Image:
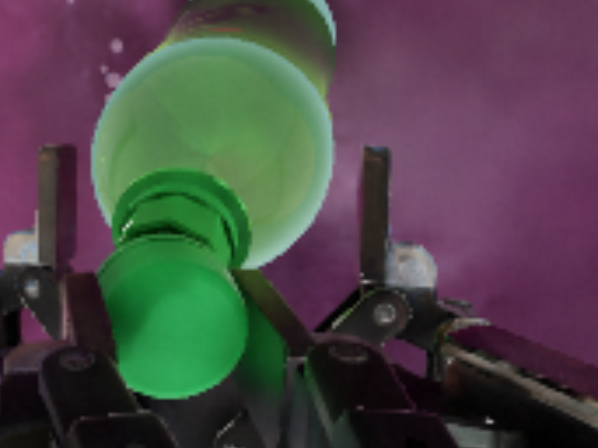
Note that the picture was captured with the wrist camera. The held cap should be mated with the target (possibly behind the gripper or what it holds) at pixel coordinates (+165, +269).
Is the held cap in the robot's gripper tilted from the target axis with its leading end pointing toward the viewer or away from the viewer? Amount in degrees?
12.8 degrees away
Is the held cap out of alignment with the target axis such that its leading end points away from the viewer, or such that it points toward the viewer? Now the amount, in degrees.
12.8 degrees away
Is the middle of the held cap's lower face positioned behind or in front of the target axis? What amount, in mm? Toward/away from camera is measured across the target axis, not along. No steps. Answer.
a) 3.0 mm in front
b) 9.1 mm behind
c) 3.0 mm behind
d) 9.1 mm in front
c
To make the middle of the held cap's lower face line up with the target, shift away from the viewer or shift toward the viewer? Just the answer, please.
toward
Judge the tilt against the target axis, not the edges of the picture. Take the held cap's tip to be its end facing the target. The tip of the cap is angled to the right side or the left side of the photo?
It is angled to the left side.
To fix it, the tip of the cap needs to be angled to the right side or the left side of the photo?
It needs to be angled to the right side.
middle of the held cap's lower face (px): (160, 299)
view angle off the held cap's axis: 26.0 degrees
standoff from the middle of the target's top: 7.2 mm
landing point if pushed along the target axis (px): (166, 282)
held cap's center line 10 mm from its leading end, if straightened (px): (150, 325)
